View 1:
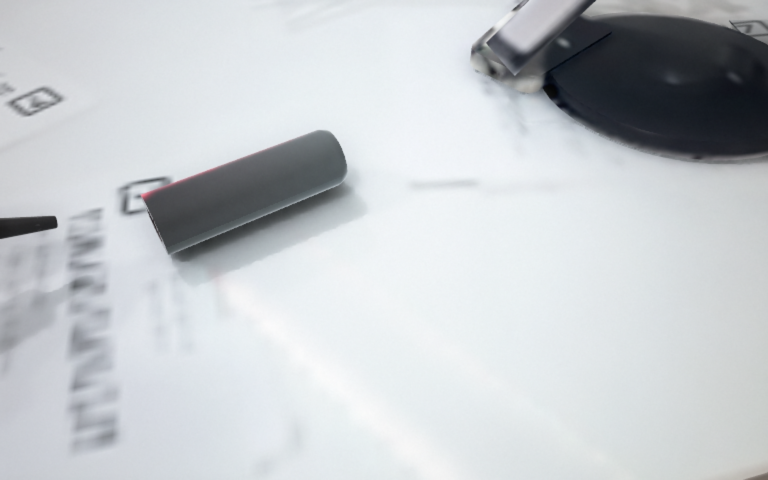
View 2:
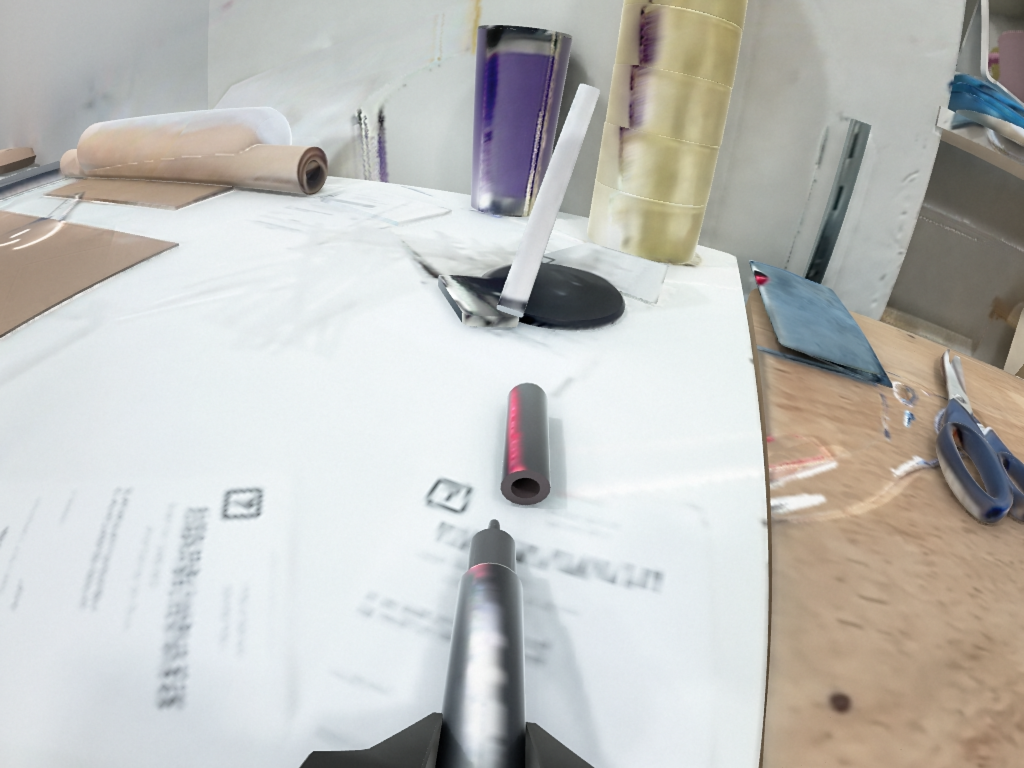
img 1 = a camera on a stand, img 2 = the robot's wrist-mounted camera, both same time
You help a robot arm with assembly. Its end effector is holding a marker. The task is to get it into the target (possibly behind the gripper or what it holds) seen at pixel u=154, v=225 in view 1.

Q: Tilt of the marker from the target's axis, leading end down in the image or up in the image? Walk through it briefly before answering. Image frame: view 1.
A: Leading end at (56,221)
10 mm back along its center line: (4,228)
If it were straight, that would be at (8,239)
The difference has a component of 11.8 px up in the image
At about 4.76 px/mm, that's 11.8 / 4.76 = 2.5 mm
Its tail end leans asin(2.5 / 10) = 14° that way, so its leading end points down in the image
So: down

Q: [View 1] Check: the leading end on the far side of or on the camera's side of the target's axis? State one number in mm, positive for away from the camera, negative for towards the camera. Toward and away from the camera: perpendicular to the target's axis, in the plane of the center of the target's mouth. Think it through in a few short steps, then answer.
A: View 1: leading end at (56,221), target at (154,225)
View 2: leading end at (494,522), target at (525,488)
Let g be the gap along the axis, d the offset away from view 1's camera, and s the offset downward in view 1
s ≈ -8.5 mm
In view 1 it looks 18.6 mm out along the axis: 1.0 g + 0.04 d = 18.6
In view 2 it looks -8.3 mm across the axis (right is positive): -0.84 d + 0.54 s = -8.3
Solving: g = 18.4 mm, d = 4.4 mm
So: 4.4

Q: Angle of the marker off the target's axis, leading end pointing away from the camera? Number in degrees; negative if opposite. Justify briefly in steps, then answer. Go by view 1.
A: If it were straight, the marker would be seen about 95° from end-on
It's seen about 84° from end-on
Its tail end leans 95 - 84 = 11° towards the camera, so its leading end points away from the camera
So: 11
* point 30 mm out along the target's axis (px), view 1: (16,279)
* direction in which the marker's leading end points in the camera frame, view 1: [0.80, -0.15, 0.58]
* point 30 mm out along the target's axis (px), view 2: (523,567)
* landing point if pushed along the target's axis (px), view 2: (498,476)
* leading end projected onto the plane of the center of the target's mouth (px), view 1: (138,191)
